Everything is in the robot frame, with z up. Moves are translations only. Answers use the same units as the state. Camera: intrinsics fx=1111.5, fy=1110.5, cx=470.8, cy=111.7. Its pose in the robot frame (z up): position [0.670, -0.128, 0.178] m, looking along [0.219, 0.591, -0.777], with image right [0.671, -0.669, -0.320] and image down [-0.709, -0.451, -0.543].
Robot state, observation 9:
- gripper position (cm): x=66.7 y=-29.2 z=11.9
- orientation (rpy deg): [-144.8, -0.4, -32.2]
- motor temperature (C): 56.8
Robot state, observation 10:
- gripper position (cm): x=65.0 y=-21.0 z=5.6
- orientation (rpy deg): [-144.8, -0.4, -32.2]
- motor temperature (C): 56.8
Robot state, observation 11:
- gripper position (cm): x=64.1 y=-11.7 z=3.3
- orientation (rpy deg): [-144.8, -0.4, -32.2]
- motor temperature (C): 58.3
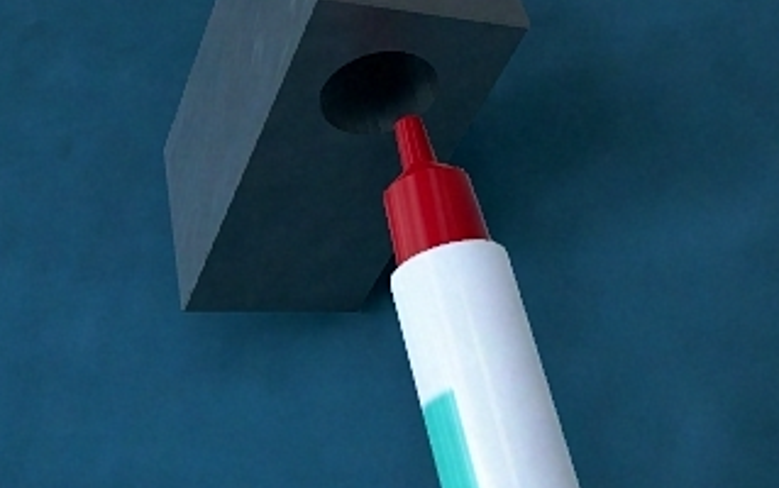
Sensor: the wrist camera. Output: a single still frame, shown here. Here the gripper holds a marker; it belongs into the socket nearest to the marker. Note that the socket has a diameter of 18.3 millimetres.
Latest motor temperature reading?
58.3 C

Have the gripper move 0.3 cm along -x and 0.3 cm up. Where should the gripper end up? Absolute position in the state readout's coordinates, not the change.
x=63.8 y=-11.7 z=3.6

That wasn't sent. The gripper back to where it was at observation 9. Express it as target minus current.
x=2.6 y=-17.5 z=8.6
